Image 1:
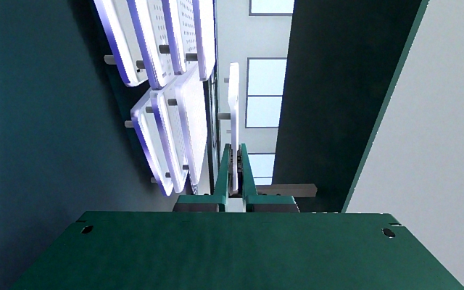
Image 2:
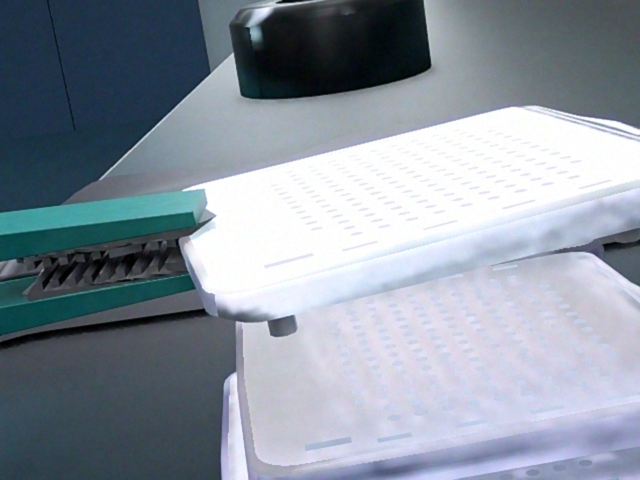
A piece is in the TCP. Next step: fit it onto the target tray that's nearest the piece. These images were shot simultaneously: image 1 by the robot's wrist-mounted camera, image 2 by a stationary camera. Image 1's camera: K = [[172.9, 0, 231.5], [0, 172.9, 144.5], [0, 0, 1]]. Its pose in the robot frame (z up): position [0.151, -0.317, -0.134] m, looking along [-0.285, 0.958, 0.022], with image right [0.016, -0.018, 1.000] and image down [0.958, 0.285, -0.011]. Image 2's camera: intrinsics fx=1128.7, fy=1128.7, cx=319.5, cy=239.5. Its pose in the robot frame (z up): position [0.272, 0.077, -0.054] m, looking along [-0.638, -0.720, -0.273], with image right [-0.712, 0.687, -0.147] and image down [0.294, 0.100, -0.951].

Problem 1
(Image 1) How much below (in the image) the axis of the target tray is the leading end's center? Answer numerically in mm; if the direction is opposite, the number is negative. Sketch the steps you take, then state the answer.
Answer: Leading end at (223, 125), target tray at (199, 120)
Gap along the axis ≈ 30.0 mm
Pushed straight on, it lands at (199, 126)
Its miss has a component of 5.8 px toward the bottom of the picture
Scale that way ≈ 0.81 px/mm
Offset = 5.8 / 0.81 = 7.2 mm
So: 7.2
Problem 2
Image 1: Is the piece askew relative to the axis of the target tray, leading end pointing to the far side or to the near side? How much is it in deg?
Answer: Far side, 3°
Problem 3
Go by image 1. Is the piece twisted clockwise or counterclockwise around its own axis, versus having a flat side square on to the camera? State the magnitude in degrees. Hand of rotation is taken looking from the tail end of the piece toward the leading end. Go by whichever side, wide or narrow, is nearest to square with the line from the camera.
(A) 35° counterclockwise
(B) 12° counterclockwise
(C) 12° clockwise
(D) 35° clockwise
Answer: A
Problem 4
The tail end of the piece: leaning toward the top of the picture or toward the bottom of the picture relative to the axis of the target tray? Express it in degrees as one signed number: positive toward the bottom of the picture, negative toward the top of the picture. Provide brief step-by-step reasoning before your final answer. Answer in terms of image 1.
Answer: Leading end at (223, 125)
10 mm back along its center line: (231, 126)
If it were straight, that would be at (231, 125)
The difference has a component of 0.1 px toward the bottom of the picture
At about 0.82 px/mm, that's 0.1 / 0.82 = 0.1 mm
Its tail end leans asin(0.1 / 10) = 1° that way, so its leading end points toward the top of the picture
So: 1
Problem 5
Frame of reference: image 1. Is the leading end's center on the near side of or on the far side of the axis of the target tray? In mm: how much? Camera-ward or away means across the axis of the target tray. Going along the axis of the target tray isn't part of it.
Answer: Near side, 6.8 mm
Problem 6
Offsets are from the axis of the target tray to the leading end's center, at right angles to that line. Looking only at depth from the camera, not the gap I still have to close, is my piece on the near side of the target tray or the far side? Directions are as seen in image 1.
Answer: It's on the near side.
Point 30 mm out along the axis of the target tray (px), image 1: (223, 120)
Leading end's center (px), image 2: (411, 244)
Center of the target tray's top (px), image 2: (456, 340)
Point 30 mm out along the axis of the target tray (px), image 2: (443, 235)
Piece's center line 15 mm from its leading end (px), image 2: (400, 189)
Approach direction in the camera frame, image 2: [0.15, 0.95, 0.27]
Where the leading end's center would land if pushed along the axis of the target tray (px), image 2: (425, 350)
